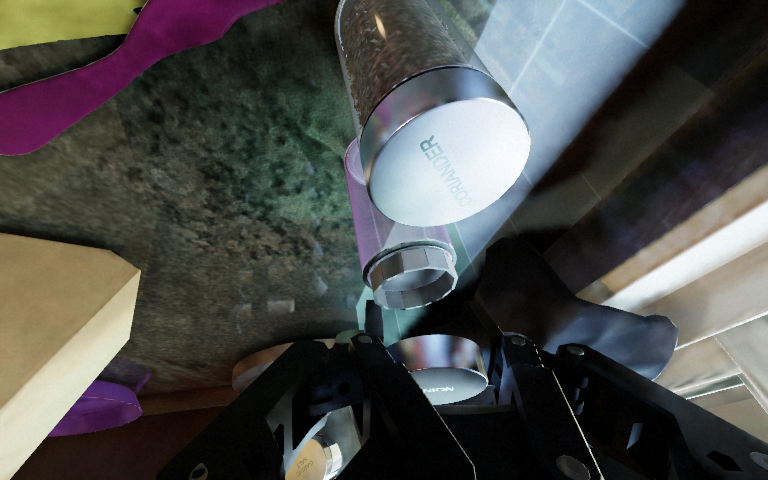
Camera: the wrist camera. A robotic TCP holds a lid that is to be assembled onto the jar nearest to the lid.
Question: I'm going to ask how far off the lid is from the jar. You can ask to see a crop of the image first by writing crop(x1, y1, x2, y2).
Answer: crop(330, 210, 530, 410)
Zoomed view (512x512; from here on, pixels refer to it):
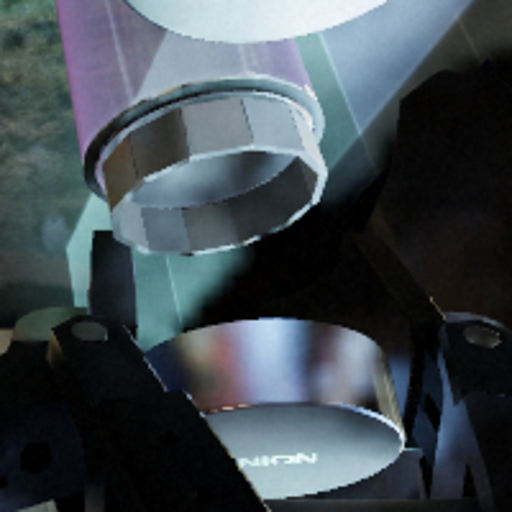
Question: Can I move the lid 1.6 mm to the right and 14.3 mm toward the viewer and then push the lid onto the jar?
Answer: No. Swing the lid's tail end 7° to the right and 8° away from the viewer, pivoting on its leading end. Then make that move, and slide it straight on.
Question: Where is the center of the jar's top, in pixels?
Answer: [218, 206]
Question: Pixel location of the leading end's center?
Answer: [254, 379]
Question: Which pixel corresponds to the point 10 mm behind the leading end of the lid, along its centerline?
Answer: [262, 441]
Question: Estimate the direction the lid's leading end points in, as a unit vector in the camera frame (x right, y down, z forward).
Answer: [-0.03, -0.74, 0.68]
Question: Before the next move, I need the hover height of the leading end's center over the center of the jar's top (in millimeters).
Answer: 25.0 mm
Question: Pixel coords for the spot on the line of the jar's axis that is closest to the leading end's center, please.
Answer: [257, 351]
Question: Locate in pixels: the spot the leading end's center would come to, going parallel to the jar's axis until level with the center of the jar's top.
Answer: [218, 242]
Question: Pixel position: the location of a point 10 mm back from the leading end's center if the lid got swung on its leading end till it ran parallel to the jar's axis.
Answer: [270, 442]
